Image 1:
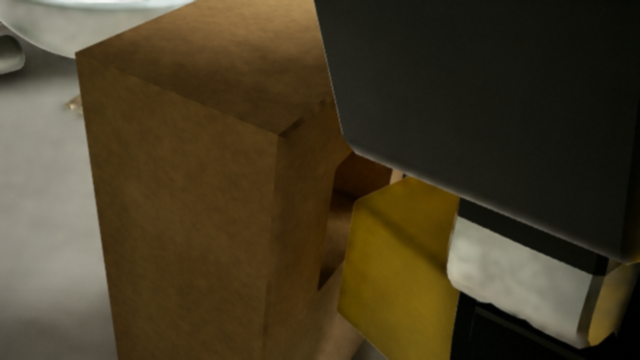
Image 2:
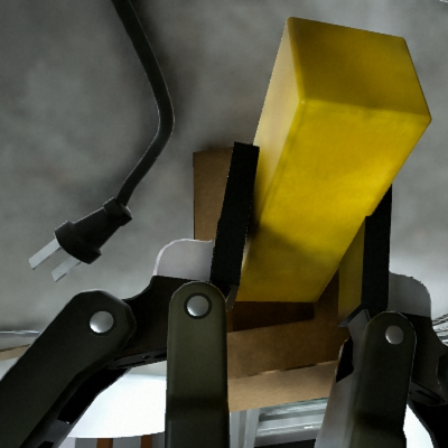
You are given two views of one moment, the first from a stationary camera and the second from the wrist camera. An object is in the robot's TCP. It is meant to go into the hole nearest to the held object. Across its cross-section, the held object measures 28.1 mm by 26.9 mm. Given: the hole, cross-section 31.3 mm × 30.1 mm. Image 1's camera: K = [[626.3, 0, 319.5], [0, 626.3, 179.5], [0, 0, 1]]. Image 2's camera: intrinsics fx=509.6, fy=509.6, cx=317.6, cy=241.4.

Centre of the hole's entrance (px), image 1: (363, 192)
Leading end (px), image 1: (396, 230)
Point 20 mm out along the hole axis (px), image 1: (459, 233)
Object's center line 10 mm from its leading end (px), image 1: (436, 260)
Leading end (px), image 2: (272, 266)
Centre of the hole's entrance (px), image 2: (264, 286)
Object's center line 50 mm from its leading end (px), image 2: (314, 168)
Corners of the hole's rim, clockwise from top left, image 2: (218, 256), (304, 243), (315, 319), (221, 333)
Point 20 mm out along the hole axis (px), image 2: (255, 256)
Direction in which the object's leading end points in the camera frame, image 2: [-0.29, 0.54, 0.79]
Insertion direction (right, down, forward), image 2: [0.07, 0.54, 0.84]
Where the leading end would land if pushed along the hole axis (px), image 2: (276, 279)
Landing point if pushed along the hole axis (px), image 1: (352, 211)

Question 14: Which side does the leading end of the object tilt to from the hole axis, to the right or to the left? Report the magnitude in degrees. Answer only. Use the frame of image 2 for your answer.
Left, 20°

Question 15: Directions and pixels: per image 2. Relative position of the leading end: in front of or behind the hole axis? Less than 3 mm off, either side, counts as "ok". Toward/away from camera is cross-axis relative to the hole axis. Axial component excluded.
ok

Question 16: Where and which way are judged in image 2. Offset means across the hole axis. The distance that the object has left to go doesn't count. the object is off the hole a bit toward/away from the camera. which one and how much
away, 1.2 mm

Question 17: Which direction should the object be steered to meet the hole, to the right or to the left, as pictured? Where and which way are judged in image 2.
It should be steered to the left.
